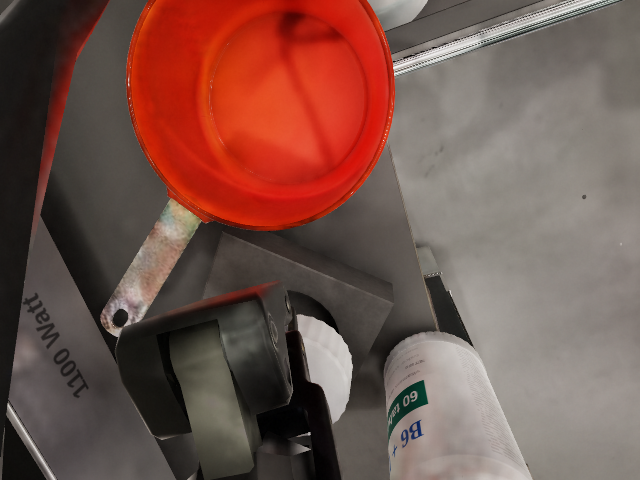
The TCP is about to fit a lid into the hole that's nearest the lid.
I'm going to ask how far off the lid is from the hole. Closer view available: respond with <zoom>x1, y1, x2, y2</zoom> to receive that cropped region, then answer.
<zoom>180, 230, 420, 470</zoom>
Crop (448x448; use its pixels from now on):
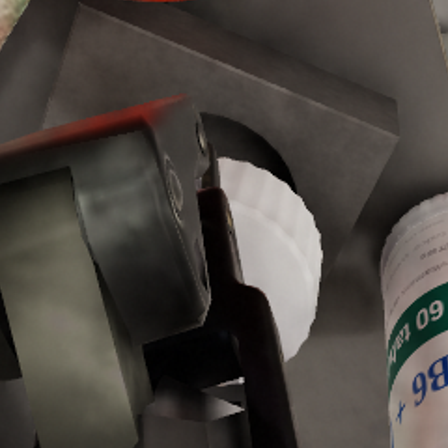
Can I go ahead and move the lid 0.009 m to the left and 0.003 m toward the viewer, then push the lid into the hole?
Not yet. Swing the lid's rear end 3 degrees away from the viewer, pivoting on its leading end. Then make that move, and push it straight in.
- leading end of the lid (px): [220, 249]
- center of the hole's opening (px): [200, 200]
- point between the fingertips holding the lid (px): [203, 256]
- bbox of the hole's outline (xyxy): [106, 111, 297, 283]
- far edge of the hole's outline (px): [175, 276]
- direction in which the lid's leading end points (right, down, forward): [0.12, -0.26, 0.96]
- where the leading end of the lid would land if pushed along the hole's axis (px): [229, 222]
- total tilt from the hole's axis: 3 degrees
